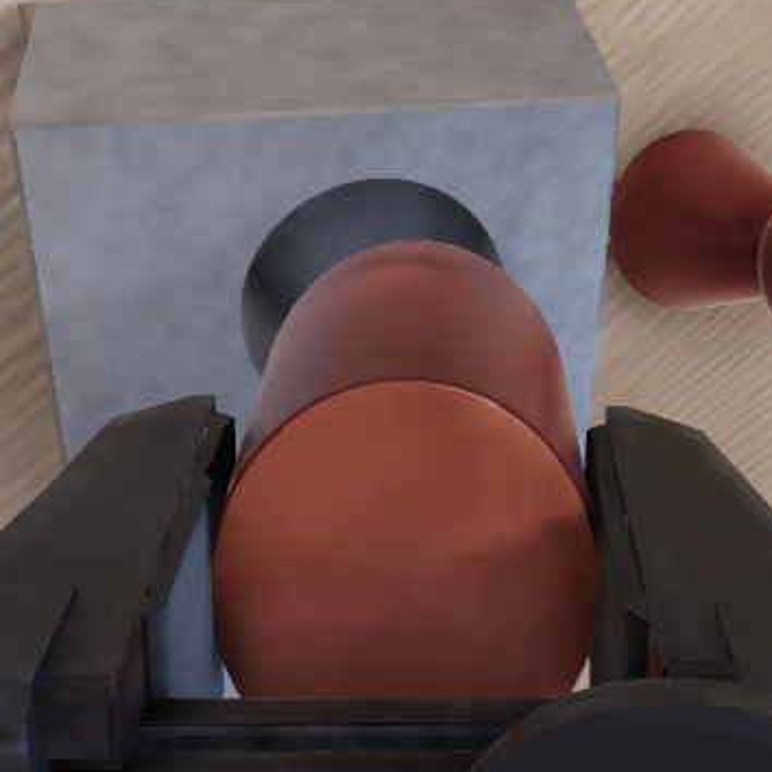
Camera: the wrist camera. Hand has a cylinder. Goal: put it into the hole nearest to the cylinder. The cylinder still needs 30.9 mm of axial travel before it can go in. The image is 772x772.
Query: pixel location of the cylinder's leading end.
(415, 408)
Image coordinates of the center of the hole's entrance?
(374, 310)
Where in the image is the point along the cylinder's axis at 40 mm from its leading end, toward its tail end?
(412, 590)
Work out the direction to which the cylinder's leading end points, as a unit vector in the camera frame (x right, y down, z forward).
[-0.02, -0.26, 0.97]
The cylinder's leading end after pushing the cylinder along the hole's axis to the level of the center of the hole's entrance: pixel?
(388, 259)
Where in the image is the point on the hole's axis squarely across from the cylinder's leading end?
(398, 464)
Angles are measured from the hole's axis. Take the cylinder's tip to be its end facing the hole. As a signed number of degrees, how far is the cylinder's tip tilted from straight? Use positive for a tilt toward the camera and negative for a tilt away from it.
-17°
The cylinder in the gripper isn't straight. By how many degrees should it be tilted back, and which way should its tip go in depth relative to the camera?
17°, tip toward the camera
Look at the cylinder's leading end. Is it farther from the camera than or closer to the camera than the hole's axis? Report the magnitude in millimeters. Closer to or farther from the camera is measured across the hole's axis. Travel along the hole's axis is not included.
closer, 8 mm
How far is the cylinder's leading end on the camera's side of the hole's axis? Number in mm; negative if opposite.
8
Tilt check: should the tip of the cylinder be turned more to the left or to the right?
left
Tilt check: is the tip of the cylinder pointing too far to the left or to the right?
right
